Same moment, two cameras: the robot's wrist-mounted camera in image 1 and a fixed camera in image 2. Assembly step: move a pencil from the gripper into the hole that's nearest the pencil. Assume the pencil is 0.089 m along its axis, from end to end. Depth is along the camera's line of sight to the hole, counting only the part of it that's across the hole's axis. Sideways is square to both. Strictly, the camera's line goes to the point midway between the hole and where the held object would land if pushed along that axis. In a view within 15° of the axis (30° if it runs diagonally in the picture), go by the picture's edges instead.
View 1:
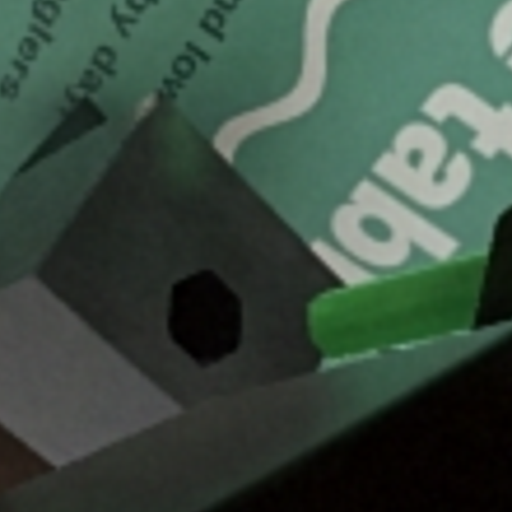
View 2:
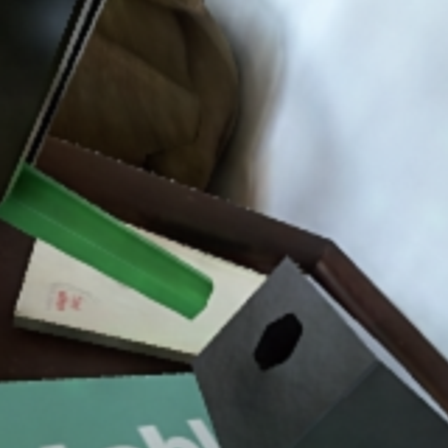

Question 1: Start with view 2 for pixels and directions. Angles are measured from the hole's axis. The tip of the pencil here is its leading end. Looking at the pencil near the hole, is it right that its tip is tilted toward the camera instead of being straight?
Yes

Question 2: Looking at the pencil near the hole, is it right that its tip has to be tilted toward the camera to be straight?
No

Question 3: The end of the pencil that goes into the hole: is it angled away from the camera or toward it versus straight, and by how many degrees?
Toward the camera, 8°

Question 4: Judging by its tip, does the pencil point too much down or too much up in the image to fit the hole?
up

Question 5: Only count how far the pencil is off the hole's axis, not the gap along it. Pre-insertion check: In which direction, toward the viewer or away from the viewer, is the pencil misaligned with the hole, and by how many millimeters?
Away from the viewer, 10.8 mm
